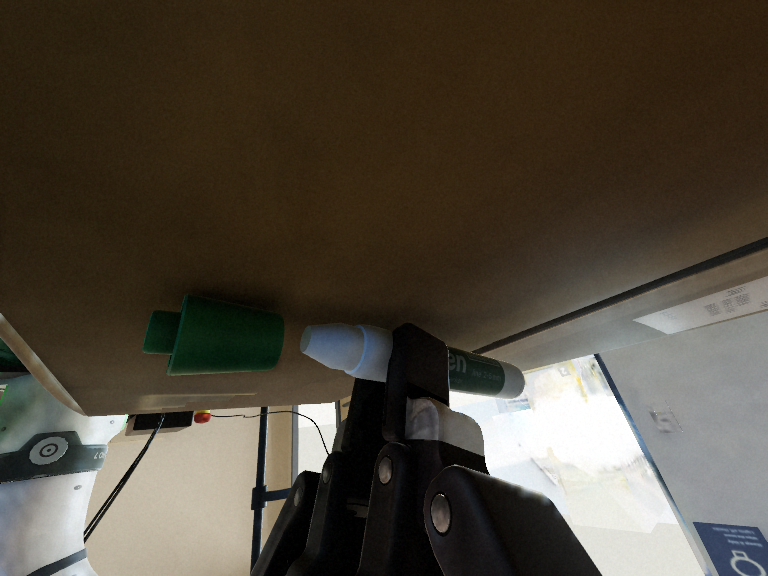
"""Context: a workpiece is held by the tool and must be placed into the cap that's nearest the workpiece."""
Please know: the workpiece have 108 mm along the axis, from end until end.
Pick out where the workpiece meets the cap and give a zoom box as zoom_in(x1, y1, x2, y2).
zoom_in(230, 230, 430, 430)
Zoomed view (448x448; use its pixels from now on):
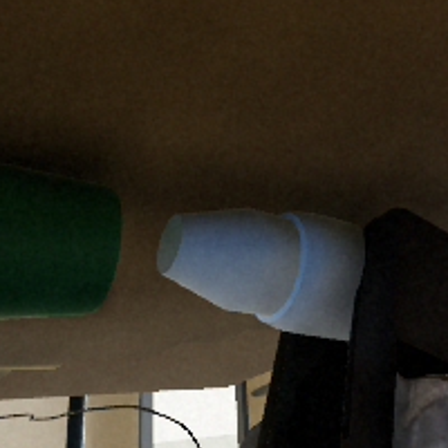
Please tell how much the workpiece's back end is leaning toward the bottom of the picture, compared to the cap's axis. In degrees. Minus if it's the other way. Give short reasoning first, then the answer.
Leading end at [169, 243]
30 mm back along its center line: [348, 281]
If it were straight, that would be at [344, 259]
The difference has a component of 20.9 px toward the bottom of the picture
At about 6.38 px/mm, that's 20.9 / 6.38 = 3.3 mm
Its back end leans asin(3.3 / 30) = 6° that way, so its leading end points toward the top of the picture
Answer: 6
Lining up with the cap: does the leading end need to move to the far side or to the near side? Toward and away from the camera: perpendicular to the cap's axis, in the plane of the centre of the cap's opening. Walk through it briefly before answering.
Leading end at [169, 243], cap at [99, 248]
Gap along the axis ≈ 8.2 mm
Pushed straight in, it lands at [107, 237]
Its miss has a component of 6.3 px to the near side
Scale that way ≈ 2.51 px/mm
Offset = 6.3 / 2.51 = 2.5 mm
Answer: Far side
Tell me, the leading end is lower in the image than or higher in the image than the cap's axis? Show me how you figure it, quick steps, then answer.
Leading end at [169, 243], cap at [99, 248]
Gap along the axis ≈ 8.2 mm
Pushed straight in, it lands at [107, 237]
Its miss has a component of 11.6 px toward the top of the picture
Scale that way ≈ 8.1 px/mm
Offset = 11.6 / 8.1 = 1.4 mm
Answer: Higher
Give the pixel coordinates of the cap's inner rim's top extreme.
[108, 191]
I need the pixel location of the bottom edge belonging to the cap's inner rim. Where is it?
[89, 308]
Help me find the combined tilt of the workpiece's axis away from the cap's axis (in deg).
7
